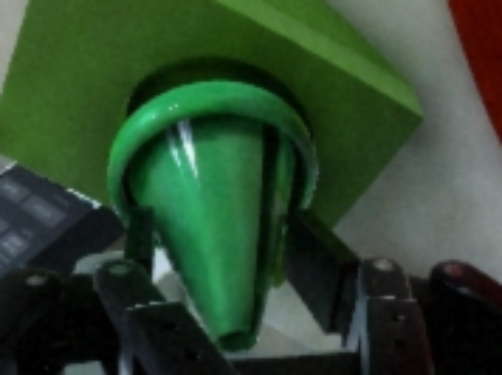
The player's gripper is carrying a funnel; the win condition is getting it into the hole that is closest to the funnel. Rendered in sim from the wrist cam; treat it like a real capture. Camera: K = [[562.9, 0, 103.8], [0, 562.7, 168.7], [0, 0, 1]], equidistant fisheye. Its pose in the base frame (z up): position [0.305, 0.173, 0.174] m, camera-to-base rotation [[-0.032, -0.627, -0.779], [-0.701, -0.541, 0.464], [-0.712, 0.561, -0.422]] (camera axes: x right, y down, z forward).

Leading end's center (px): (211, 168)
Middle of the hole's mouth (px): (214, 148)
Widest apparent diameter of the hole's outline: 198 px
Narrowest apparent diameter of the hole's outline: 166 px
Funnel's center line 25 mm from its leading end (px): (219, 220)
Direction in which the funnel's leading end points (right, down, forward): [0.04, -0.64, 0.76]
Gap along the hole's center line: 10.4 mm
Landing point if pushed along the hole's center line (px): (215, 151)
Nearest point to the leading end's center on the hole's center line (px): (210, 164)
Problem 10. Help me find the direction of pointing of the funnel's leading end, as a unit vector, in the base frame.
[-0.19, 0.67, -0.71]
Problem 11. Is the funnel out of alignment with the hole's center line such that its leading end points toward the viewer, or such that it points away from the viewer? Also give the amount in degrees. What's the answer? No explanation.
2° toward
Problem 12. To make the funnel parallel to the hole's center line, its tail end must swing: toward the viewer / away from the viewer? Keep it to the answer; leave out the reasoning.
Toward
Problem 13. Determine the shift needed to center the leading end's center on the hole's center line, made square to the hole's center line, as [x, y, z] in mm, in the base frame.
[1.4, 0.7, 0.0]
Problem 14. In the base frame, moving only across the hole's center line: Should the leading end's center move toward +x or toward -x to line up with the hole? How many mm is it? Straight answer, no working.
1.4 mm +x
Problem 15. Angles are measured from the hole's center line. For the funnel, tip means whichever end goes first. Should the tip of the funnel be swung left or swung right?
It should be swung right.
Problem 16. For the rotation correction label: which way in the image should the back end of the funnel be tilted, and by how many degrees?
Left, 14°
